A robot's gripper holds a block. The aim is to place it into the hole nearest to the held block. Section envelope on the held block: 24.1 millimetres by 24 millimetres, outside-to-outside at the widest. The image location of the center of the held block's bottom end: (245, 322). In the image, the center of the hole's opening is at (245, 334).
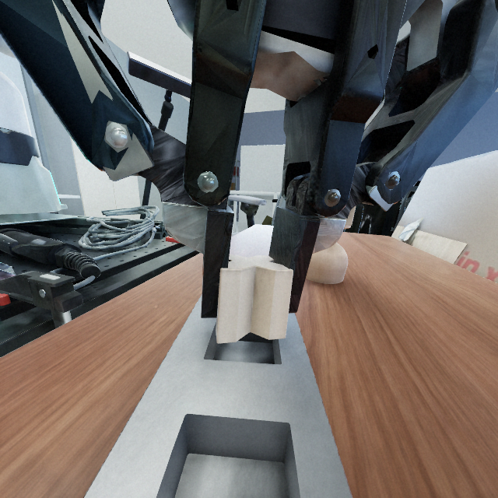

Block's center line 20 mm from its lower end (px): (250, 273)
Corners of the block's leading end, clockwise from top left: (214, 308), (265, 307), (286, 339), (216, 344)
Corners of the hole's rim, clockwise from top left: (218, 312), (275, 316), (282, 365), (203, 359)
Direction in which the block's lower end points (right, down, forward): [-0.08, 0.98, 0.16]
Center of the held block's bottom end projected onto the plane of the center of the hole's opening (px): (245, 333)
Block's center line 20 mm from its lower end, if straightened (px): (248, 275)
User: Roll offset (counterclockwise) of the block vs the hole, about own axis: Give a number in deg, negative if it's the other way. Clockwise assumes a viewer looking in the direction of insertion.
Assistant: 15
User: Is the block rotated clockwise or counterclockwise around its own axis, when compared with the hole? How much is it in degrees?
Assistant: Counterclockwise, 15 degrees
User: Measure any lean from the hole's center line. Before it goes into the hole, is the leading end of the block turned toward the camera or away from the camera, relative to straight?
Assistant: toward
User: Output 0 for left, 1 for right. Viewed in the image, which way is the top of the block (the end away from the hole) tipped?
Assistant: 1
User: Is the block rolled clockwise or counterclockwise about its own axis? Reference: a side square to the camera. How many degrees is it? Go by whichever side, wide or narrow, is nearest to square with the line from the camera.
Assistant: Counterclockwise, 14 degrees
